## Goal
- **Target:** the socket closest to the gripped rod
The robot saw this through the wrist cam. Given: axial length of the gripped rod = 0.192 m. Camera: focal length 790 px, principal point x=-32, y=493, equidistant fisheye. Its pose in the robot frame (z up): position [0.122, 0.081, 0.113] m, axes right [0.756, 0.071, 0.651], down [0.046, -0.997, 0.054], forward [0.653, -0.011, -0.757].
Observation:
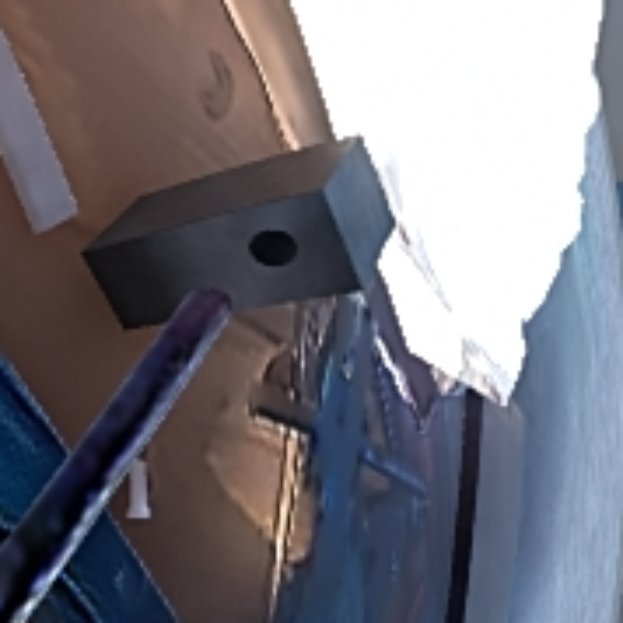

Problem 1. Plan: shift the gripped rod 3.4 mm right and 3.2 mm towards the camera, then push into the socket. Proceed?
No. Swing the gripped rod's rear end 2 deg left and 3 deg away from the camera, pivoting on its leading end. Then make that move, and guide it straight in.
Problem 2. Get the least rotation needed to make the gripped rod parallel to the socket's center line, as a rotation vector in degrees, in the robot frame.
[3, -3, 0]
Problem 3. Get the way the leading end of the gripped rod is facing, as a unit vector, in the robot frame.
[0.71, 0.70, -0.07]
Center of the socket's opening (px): x=273, y=248
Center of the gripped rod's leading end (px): x=209, y=303
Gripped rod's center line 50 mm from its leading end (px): x=76, y=500
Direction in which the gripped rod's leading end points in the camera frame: [0.54, -0.67, 0.51]
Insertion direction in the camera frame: [0.59, -0.67, 0.46]
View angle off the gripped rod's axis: 38 deg
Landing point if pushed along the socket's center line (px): x=250, y=248
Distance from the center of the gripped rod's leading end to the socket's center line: 4.7 mm
